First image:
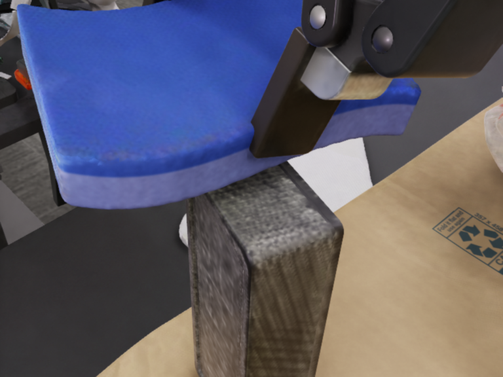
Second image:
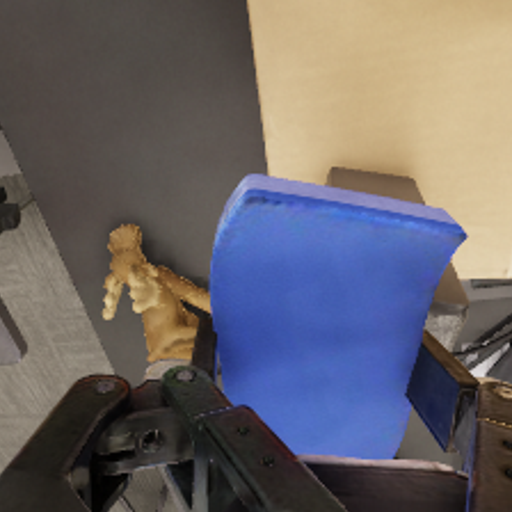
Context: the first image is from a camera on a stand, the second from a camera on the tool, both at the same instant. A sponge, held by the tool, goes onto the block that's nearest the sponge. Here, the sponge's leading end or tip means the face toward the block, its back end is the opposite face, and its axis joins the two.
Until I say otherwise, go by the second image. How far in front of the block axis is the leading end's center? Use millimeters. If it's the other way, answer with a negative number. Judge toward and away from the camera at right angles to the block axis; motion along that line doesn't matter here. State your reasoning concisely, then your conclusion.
The second image: leading end at (309, 332), block at (391, 329)
The first image: leading end at (218, 102), block at (259, 188)
Let g be the gap along the axis, d the offset away from the second image's camera, and s the offset to the right in the second image
s ≈ -29.7 mm
In the second image it looks -2.7 mm out along the axis: 0.64 g + 0.76 d + 0.09 s = -2.7
In the first image it looks 27.2 mm out along the axis: 0.75 g - 0.48 d - 0.45 s = 27.2
Solving: g = 12.0 mm, d = -10.1 mm
=> +10.1
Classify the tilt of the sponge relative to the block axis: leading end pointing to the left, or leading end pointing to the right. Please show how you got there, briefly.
Leading end at (309, 332)
20 mm back along its center line: (316, 369)
If it were straight, that would be at (307, 371)
The difference has a component of 9.4 px to the right
At about 3.1 px/mm, that's 9.4 / 3.1 = 3.0 mm
Its back end leans asin(3.0 / 20) = 9° that way, so its leading end points to the left
=> Left
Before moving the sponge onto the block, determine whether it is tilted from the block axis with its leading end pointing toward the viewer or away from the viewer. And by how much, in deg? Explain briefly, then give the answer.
Leading end at (309, 332)
20 mm back along its center line: (316, 369)
If it were straight, that would be at (307, 371)
The difference has a component of 1.8 px toward the viewer
At about 2.28 px/mm, that's 1.8 / 2.28 = 0.8 mm
Its back end leans asin(0.8 / 20) = 2° that way, so its leading end points away from the viewer
=> Away, 2°
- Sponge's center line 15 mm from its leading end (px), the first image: (225, 64)
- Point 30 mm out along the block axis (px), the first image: (264, 105)
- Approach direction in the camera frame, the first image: [-0.04, 0.75, 0.66]
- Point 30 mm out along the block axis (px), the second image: (403, 388)
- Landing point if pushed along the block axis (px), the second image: (309, 312)
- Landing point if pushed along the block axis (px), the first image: (218, 132)
